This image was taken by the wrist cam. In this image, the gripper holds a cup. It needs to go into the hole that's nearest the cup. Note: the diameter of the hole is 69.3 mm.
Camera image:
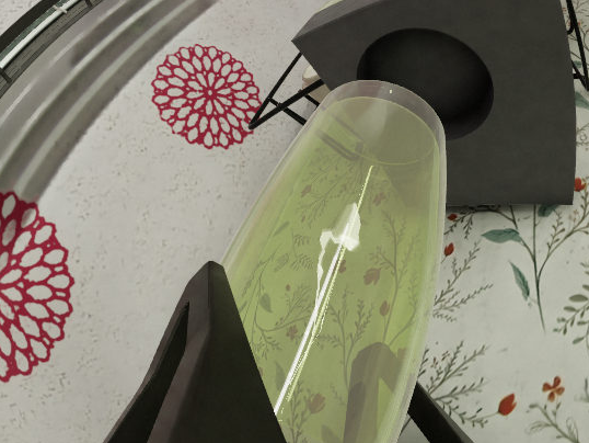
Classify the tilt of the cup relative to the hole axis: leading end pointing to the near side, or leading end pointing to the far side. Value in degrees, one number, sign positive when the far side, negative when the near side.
-4.3
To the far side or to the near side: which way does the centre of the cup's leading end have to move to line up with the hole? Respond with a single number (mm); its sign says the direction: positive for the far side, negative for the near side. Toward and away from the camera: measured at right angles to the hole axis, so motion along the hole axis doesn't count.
-10.0
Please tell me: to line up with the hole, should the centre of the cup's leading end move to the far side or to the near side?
near side
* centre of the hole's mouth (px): [424, 90]
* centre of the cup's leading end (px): [381, 128]
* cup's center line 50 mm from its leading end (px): [352, 219]
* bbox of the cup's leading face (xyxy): [321, 78, 444, 167]
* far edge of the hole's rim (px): [410, 137]
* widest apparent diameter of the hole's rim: 140 px
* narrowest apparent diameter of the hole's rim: 109 px
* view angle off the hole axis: 34.6°
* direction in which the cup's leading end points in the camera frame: [0.35, -0.90, 0.24]
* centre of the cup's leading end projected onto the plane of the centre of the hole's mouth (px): [390, 97]
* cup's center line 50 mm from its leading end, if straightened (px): [354, 214]
